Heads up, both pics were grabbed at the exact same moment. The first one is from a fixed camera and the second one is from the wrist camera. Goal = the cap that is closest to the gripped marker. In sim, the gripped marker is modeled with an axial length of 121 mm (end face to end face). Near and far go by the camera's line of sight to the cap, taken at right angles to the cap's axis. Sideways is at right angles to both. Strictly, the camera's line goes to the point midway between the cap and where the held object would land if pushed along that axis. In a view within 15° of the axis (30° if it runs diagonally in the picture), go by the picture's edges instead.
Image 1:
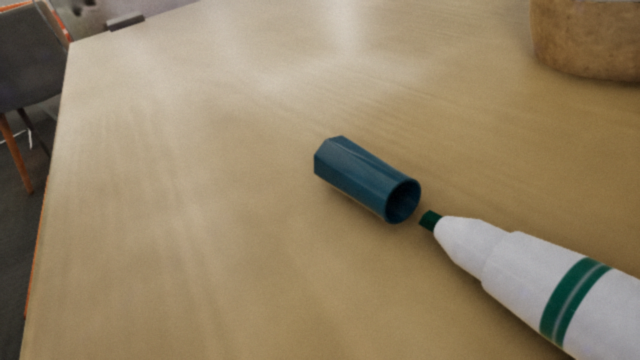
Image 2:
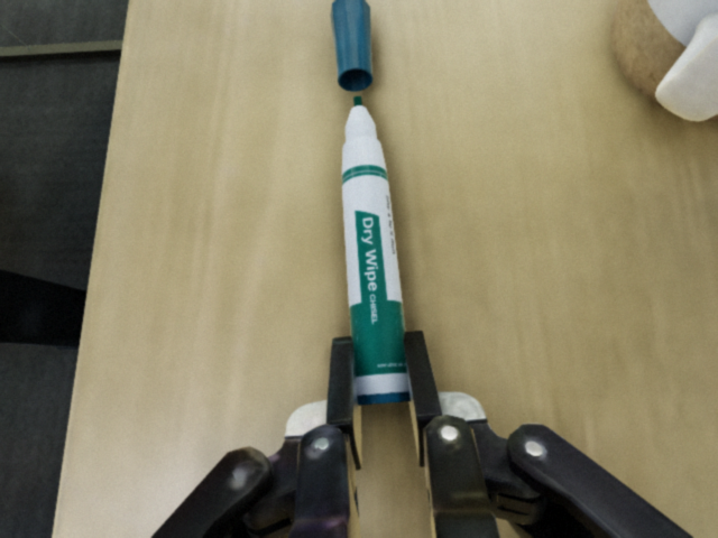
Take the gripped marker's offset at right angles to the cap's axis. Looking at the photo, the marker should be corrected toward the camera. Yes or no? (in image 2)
Yes

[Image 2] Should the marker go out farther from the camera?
No

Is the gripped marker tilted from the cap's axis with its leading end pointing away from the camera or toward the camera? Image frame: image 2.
away

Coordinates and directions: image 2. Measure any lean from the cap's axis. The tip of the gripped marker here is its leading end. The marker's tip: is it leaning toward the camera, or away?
away

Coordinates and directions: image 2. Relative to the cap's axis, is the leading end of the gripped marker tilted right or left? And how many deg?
0°
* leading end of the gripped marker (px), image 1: x=420, y=217
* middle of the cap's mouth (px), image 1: x=402, y=202
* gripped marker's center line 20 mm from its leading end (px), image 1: x=485, y=254
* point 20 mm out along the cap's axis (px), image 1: x=461, y=238
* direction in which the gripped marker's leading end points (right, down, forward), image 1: [-0.53, -0.35, 0.77]
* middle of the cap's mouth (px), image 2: x=355, y=80
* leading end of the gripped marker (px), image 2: x=357, y=96
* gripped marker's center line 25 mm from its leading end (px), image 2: x=362, y=149
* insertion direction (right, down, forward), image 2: [-0.07, -0.97, 0.24]
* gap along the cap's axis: 6.2 mm
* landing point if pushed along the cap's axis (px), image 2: x=356, y=83
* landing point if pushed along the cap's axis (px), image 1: x=404, y=207

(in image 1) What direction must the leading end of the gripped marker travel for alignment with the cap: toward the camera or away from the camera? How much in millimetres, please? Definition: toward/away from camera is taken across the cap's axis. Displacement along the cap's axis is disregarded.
1.9 mm toward

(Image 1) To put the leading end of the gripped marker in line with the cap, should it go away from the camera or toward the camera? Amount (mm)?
1.9 mm toward

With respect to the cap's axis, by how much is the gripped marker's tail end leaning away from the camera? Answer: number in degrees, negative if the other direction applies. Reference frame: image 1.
-2

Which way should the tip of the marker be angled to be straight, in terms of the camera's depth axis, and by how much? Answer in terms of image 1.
Toward the camera, 2°
